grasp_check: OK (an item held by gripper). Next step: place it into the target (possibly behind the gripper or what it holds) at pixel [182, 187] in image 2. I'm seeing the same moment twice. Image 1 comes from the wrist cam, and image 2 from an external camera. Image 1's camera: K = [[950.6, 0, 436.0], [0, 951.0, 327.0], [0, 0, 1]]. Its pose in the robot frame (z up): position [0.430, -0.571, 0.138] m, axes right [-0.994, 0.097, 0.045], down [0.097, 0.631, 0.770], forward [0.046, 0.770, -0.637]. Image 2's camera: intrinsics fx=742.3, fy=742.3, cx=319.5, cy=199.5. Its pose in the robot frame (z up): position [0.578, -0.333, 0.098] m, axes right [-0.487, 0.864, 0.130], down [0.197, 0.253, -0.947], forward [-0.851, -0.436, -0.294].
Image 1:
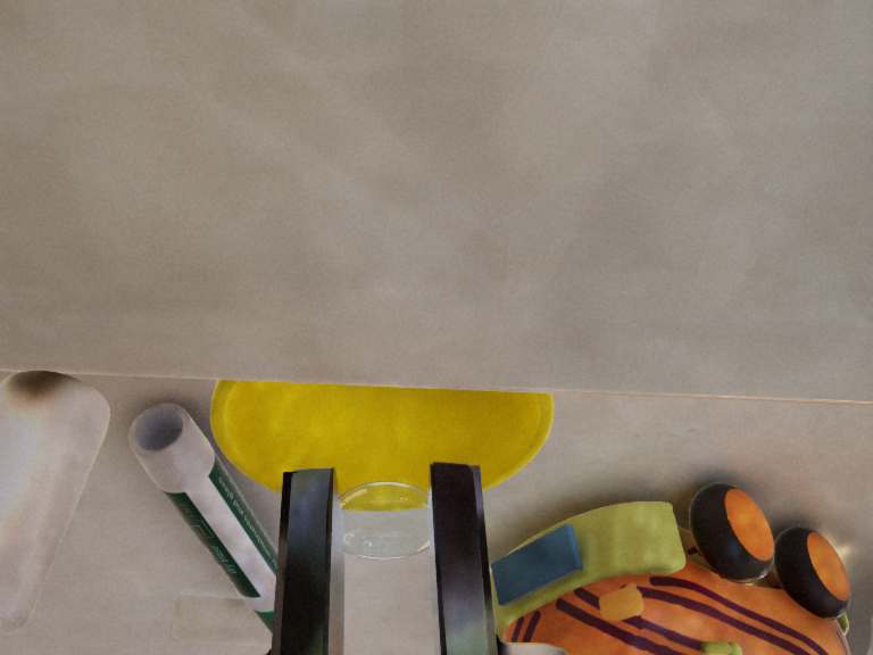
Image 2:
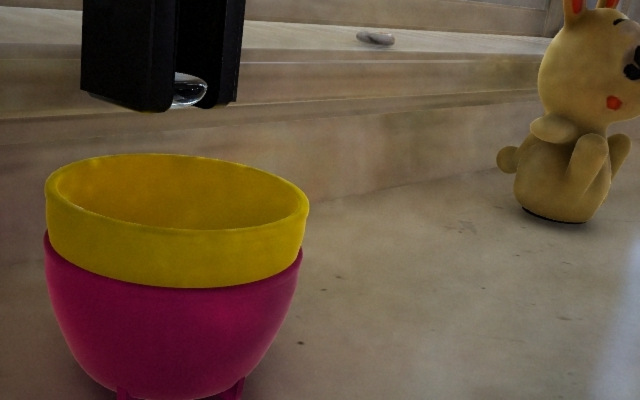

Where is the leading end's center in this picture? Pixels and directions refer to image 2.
(164, 106)
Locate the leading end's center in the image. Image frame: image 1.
(385, 495)
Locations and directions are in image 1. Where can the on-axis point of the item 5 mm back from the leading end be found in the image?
(385, 524)
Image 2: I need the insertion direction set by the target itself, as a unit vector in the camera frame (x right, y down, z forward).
[-0.13, 0.95, 0.29]
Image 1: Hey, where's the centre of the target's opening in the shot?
(383, 429)
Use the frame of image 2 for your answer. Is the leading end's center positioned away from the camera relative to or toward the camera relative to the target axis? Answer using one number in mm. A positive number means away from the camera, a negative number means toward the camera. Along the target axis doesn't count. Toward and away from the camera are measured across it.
5.5
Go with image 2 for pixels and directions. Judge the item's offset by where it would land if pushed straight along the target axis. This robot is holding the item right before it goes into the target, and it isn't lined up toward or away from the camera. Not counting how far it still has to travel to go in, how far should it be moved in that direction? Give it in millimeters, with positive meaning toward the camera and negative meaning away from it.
+5.5 mm
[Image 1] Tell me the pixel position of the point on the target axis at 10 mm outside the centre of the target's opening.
(384, 480)
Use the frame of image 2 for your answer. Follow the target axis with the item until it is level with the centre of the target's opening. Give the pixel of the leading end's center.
(159, 178)
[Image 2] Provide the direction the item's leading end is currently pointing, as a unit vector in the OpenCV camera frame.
[-0.11, 0.95, 0.28]
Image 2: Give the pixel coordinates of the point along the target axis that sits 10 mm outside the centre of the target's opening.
(185, 145)
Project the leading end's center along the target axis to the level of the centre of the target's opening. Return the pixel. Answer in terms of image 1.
(383, 404)
